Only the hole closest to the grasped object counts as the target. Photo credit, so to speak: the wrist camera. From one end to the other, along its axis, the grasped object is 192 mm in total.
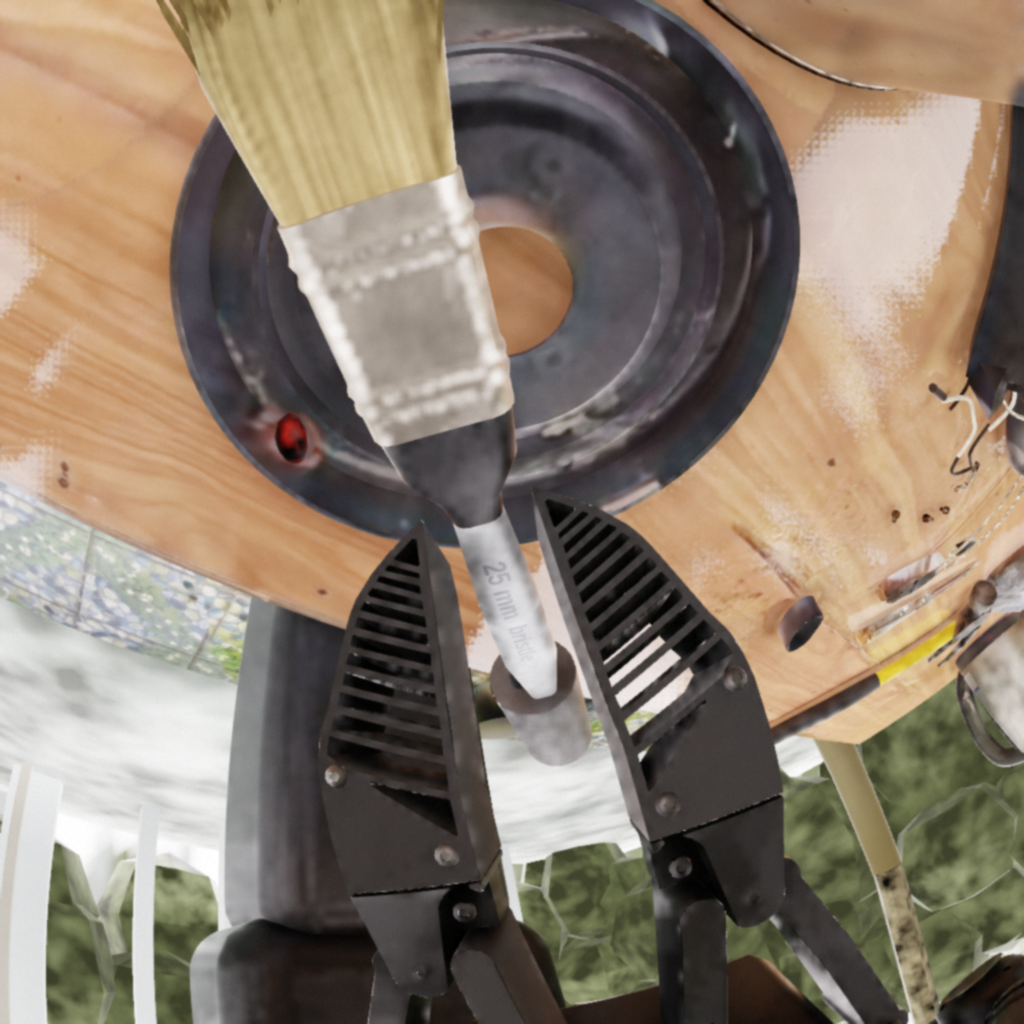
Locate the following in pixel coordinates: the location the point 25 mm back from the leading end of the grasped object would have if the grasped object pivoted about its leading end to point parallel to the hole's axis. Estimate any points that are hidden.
[528, 654]

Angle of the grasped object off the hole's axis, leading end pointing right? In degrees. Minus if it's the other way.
-1

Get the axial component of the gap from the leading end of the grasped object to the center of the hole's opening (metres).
0.0034

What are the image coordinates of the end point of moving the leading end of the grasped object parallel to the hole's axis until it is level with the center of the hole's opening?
[544, 692]

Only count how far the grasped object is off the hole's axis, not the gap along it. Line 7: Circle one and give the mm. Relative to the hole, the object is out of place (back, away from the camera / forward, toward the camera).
Forward, toward the camera, 8.4 mm

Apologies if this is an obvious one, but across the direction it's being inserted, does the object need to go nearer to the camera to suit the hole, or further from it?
further

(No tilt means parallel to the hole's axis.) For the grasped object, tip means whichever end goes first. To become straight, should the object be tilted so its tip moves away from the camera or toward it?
It should be tilted so its tip moves toward the camera.

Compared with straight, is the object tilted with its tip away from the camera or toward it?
It's tilted with its tip away from the camera.

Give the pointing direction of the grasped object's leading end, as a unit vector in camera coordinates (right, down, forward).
[0.17, 0.62, 0.76]

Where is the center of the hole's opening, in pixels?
[532, 674]

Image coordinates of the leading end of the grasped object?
[542, 688]

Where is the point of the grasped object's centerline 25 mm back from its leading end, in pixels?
[532, 660]
